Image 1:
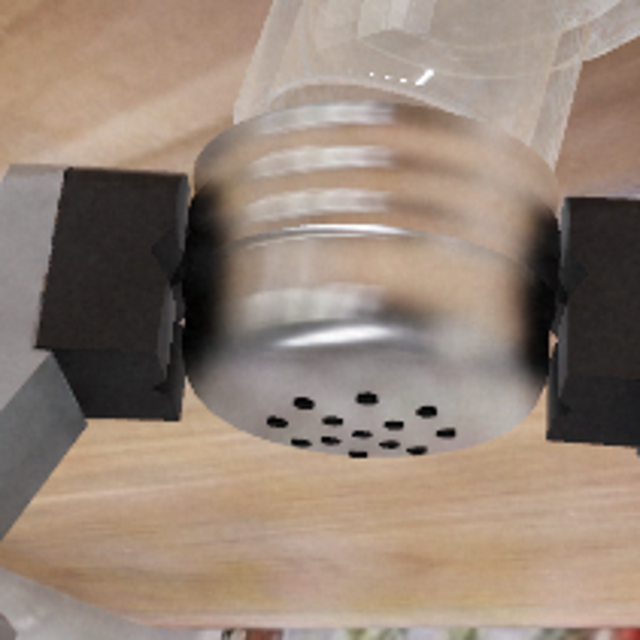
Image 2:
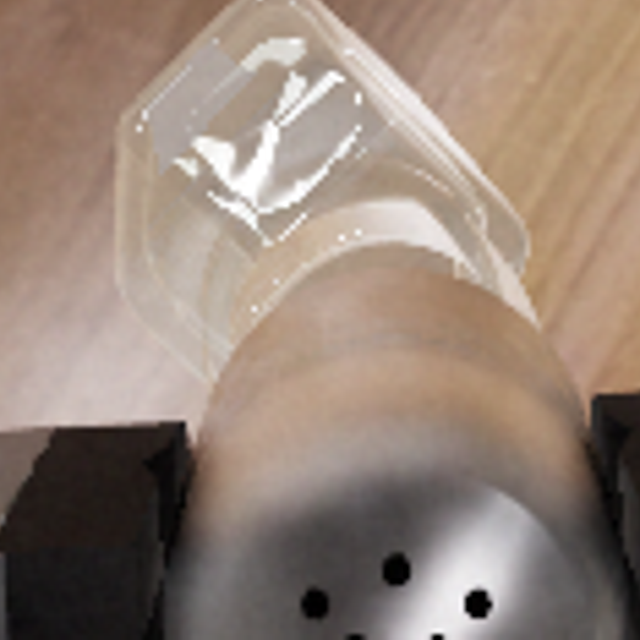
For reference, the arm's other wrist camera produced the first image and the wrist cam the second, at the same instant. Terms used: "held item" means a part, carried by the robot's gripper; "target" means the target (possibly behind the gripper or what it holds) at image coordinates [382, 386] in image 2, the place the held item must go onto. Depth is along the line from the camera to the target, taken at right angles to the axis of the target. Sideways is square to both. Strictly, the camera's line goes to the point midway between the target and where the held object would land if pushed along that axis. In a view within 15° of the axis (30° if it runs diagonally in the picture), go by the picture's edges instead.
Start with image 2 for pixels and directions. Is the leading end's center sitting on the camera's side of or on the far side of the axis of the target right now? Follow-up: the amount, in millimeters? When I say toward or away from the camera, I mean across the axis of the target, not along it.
far side, 3.3 mm

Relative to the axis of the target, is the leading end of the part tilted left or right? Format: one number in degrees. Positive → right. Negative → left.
12

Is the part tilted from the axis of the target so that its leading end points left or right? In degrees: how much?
right, 12°
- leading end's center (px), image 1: [377, 193]
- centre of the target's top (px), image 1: [389, 160]
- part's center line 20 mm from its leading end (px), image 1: [363, 406]
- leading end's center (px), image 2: [394, 463]
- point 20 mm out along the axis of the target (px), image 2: [442, 536]
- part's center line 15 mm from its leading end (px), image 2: [395, 599]
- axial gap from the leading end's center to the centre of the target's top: 5.4 mm
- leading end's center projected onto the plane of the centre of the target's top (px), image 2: [381, 427]
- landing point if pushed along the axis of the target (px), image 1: [393, 142]
